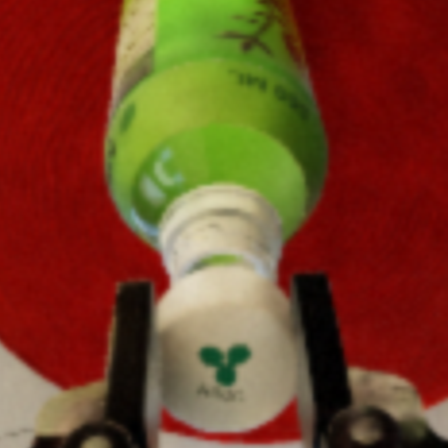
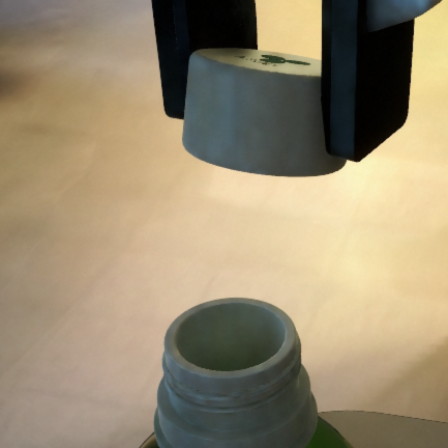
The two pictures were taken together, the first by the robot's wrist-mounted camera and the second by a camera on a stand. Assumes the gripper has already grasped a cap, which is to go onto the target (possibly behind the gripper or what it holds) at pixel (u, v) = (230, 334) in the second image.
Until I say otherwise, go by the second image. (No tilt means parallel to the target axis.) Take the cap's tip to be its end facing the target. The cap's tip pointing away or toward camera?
toward
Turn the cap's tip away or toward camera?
away
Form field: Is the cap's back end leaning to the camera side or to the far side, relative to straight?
The back end leans 13° to the far side.
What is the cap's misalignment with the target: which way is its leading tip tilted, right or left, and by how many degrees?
Left, 9 degrees
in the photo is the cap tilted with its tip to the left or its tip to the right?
left
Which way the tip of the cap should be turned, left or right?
It should be turned to the right.
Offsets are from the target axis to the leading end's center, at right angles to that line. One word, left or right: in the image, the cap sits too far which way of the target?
right
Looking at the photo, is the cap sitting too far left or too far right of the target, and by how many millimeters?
Too far right, 8.0 mm
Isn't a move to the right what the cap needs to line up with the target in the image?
No
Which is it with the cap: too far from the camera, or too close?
Too far from the camera, 12.3 mm.
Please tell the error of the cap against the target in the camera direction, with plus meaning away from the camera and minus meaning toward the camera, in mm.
+12.3 mm
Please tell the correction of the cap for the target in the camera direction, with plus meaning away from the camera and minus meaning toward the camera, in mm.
-12.3 mm
